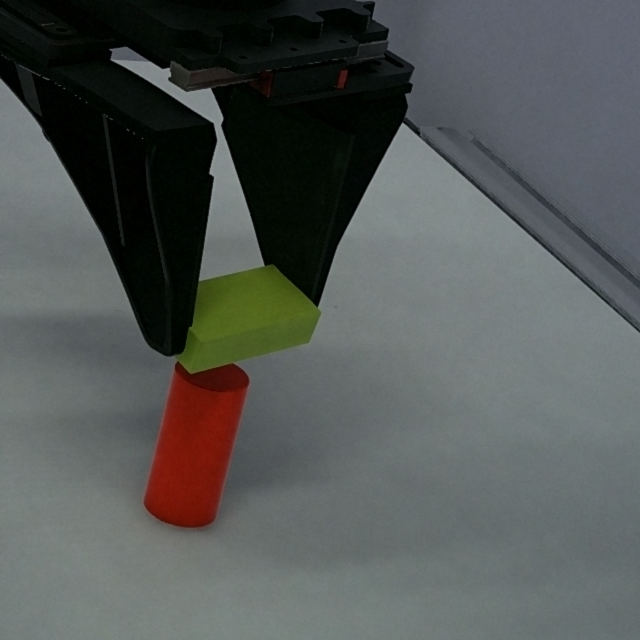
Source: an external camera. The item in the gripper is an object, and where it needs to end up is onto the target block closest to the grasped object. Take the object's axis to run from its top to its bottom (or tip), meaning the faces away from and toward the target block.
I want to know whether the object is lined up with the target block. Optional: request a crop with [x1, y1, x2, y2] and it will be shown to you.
[80, 220, 330, 470]
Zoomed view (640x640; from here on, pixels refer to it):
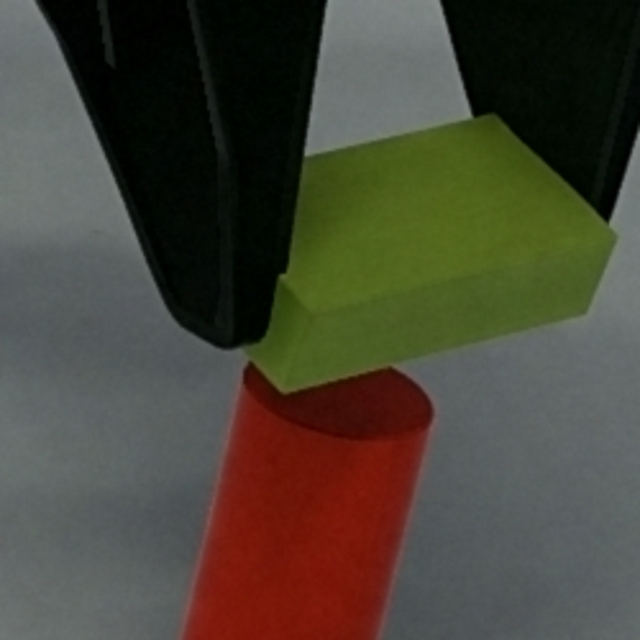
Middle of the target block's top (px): (339, 390)
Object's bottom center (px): (376, 290)
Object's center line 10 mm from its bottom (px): (400, 228)
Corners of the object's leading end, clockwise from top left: (159, 264), (465, 191), (587, 316), (282, 395)
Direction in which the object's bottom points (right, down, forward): [-0.32, 0.77, 0.56]
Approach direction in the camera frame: [-0.23, 0.89, 0.40]
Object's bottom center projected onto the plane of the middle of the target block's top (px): (350, 399)
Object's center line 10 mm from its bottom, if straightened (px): (393, 218)

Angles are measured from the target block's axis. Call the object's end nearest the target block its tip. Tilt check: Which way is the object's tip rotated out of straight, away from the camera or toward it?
The tip is rotated 10.7° away from the camera.

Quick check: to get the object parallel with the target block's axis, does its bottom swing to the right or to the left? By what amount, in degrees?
6.3 degrees right

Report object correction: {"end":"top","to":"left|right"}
{"end":"top","to":"left"}
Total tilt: 12.4 degrees
